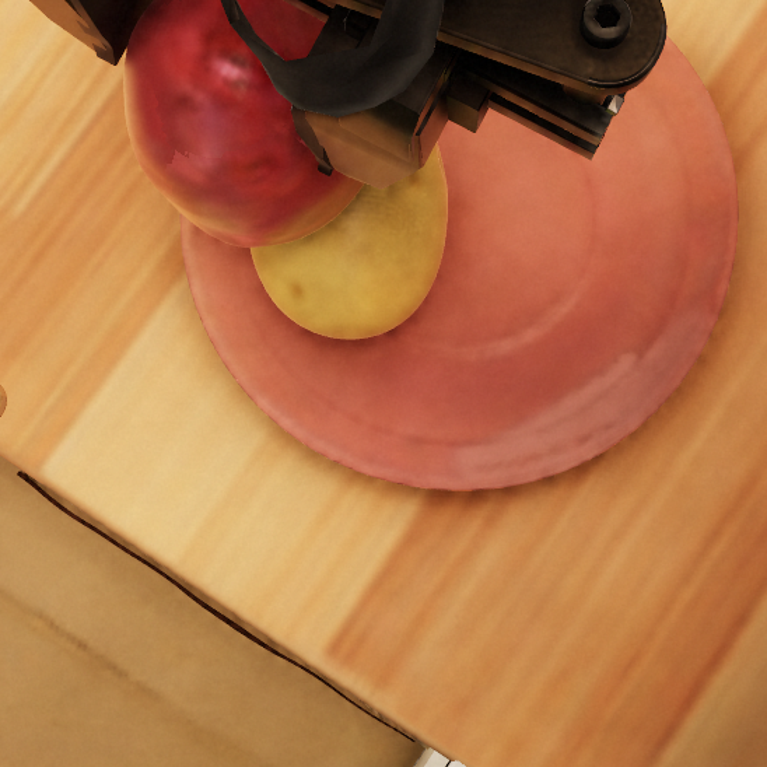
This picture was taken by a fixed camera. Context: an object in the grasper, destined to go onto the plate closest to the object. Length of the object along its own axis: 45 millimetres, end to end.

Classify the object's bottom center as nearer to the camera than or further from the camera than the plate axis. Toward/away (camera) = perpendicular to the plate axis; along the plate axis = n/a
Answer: further
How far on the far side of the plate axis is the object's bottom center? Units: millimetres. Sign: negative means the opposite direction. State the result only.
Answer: 12.0
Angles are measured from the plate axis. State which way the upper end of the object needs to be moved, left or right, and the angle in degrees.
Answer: Right, 3 degrees
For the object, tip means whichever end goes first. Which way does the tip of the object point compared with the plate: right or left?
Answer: Right
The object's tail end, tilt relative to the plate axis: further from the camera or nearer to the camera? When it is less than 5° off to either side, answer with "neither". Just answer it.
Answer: nearer
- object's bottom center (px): x=270, y=119
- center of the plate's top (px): x=461, y=213
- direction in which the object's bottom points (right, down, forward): [-0.02, -0.01, 1.00]
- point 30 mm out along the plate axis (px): x=459, y=164
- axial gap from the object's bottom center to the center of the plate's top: 33.8 mm
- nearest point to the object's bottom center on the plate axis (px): x=459, y=156
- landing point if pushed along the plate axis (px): x=294, y=180
